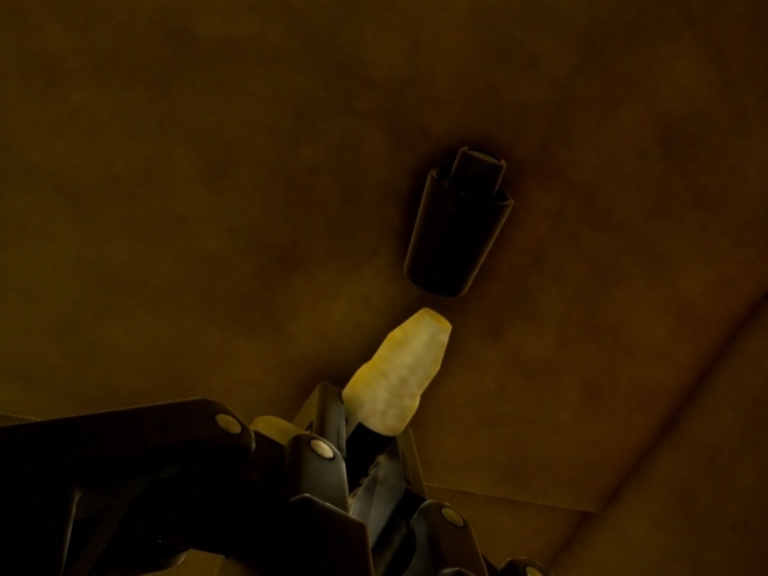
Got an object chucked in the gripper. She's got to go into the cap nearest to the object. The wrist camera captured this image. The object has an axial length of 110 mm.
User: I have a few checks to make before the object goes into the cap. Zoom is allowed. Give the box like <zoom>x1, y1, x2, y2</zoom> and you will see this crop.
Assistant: <zoom>270, 260, 560, 550</zoom>
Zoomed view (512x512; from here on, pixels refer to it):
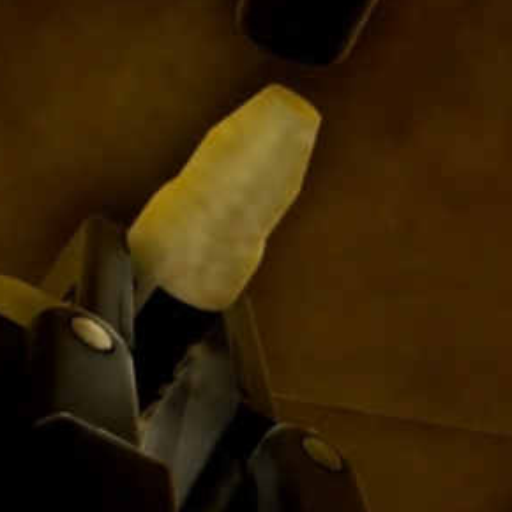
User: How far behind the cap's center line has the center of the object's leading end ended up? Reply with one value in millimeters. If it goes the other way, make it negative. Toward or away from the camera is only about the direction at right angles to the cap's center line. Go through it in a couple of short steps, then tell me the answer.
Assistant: Leading end at [295, 102], cap at [291, 33]
Gap along the axis ≈ 7.8 mm
Pushed straight in, it lands at [316, 52]
Its miss has a component of 8.6 px toward the viewer
Scale that way ≈ 3.14 px/mm
Offset = 8.6 / 3.14 = 2.7 mm
=> -2.7
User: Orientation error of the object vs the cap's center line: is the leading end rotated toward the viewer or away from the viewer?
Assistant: away
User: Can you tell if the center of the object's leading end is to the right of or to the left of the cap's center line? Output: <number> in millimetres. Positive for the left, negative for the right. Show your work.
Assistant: Leading end at [295, 102], cap at [291, 33]
Gap along the axis ≈ 7.8 mm
Pushed straight in, it lands at [316, 52]
Its miss has a component of 29.6 px to the right
Scale that way ≈ 7.76 px/mm
Offset = 29.6 / 7.76 = 3.8 mm
=> -3.8
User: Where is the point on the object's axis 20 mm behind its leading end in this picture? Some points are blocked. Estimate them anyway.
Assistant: [213, 219]
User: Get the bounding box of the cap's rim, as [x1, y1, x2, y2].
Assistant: [238, 5, 344, 63]
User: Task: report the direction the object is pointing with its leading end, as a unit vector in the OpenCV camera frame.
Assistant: [0.53, -0.81, -0.25]
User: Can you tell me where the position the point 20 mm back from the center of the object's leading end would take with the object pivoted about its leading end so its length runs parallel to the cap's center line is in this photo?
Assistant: [247, 220]
